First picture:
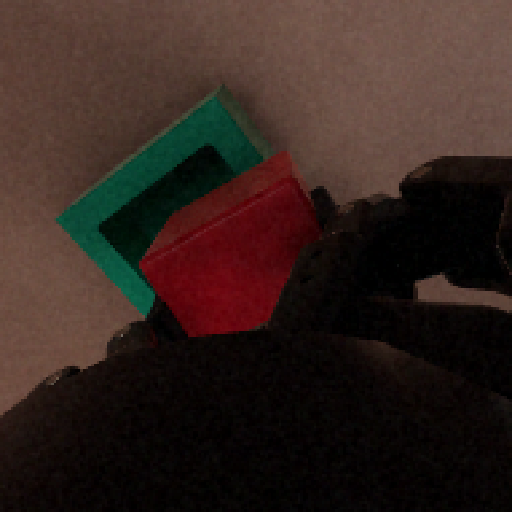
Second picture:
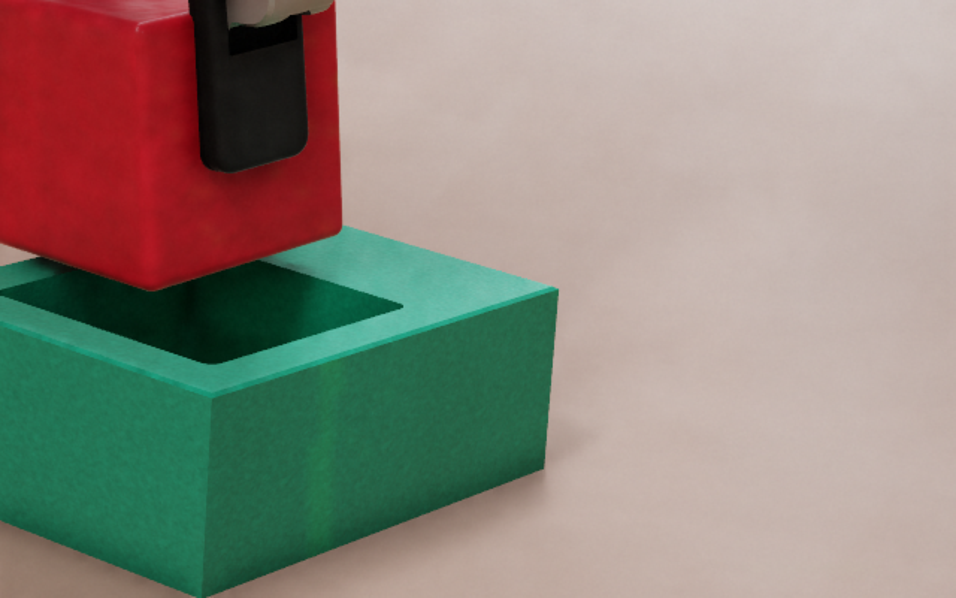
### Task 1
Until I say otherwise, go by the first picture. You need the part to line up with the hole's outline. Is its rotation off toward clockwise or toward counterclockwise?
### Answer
It's off toward clockwise.
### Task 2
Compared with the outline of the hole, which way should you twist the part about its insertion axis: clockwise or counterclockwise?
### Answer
Twist it counterclockwise.
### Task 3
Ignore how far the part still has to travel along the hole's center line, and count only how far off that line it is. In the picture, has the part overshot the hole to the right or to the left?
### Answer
It has overshot to the right.
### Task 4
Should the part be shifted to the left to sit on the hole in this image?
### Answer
Yes
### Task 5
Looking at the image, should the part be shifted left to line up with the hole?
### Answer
Yes
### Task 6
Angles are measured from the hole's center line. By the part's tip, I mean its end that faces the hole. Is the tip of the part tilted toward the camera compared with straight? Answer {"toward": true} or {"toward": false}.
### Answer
{"toward": false}
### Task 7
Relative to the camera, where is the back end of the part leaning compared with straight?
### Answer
Toward the camera
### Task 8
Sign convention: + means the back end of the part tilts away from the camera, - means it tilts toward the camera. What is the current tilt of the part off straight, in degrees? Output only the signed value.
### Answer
-5
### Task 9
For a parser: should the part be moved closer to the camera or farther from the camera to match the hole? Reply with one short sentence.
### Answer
It should be moved farther from the camera.
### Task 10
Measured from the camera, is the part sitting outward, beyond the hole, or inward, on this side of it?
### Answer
Inward
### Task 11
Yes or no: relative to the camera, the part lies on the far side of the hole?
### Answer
No
